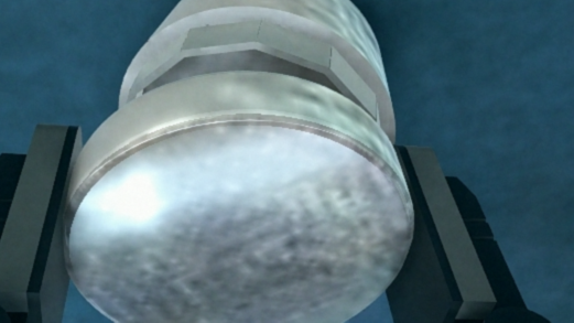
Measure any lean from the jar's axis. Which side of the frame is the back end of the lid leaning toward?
Right
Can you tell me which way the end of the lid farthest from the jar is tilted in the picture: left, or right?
Right
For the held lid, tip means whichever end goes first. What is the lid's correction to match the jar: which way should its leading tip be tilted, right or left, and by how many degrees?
Right, 11.8 degrees
